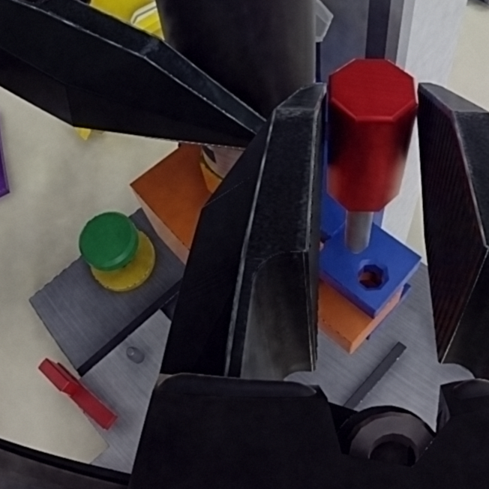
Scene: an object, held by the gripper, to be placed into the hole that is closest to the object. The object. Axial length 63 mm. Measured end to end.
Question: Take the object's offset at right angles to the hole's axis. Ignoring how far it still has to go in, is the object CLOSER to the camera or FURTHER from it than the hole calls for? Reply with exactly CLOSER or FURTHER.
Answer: FURTHER
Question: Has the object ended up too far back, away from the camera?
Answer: Yes
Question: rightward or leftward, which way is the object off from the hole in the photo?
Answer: leftward
